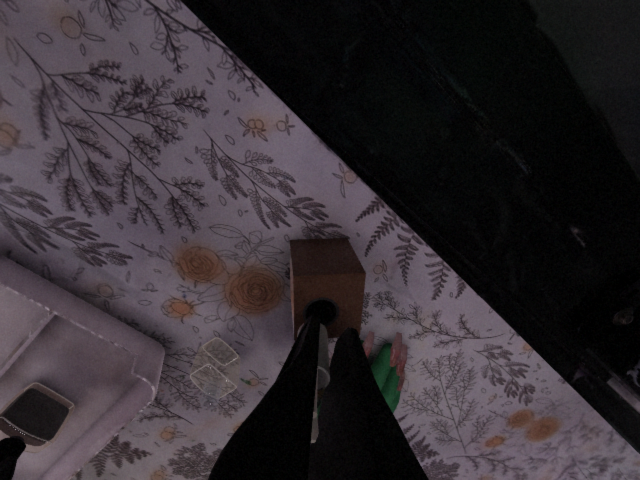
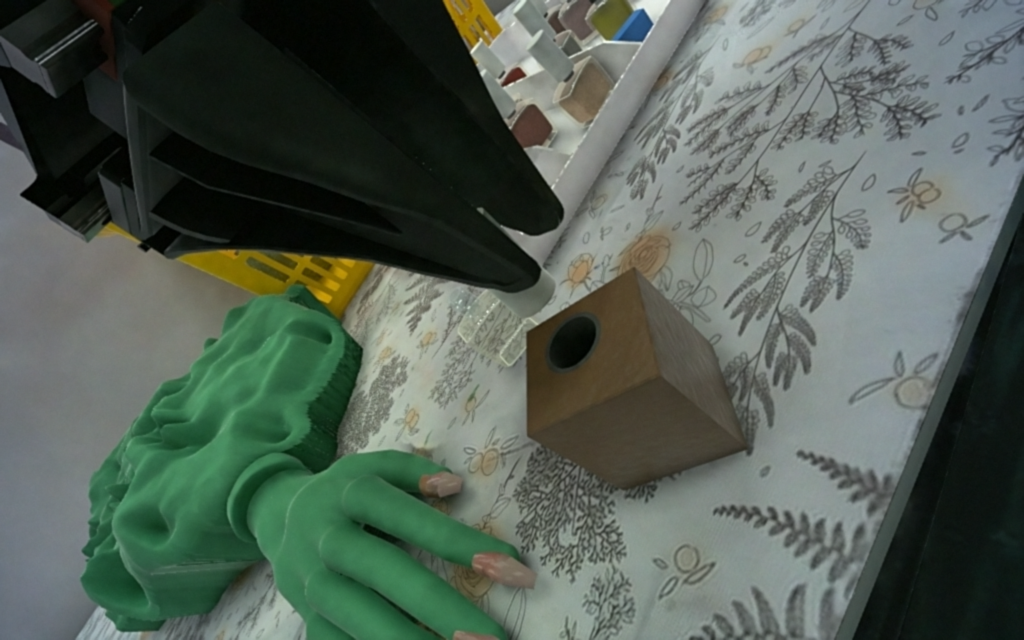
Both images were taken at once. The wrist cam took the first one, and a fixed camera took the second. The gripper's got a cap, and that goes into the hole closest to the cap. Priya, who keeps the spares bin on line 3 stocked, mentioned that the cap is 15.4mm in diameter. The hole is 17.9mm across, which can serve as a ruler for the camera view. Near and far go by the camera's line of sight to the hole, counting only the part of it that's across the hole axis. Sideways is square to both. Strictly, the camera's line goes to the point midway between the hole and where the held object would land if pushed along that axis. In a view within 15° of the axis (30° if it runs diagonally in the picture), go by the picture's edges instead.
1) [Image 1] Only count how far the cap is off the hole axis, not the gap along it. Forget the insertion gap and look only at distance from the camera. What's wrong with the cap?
Too close to the camera.
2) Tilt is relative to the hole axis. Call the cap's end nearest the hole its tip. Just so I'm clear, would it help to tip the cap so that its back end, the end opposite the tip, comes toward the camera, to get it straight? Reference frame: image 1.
No
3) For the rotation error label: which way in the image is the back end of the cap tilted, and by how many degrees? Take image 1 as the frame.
Left, 6°
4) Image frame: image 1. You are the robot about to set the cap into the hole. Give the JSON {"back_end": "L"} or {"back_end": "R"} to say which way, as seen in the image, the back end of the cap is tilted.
{"back_end": "L"}
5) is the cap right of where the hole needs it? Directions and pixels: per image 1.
no
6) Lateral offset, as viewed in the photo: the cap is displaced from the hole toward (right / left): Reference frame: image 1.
Left
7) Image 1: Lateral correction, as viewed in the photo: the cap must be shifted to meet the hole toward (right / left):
Right
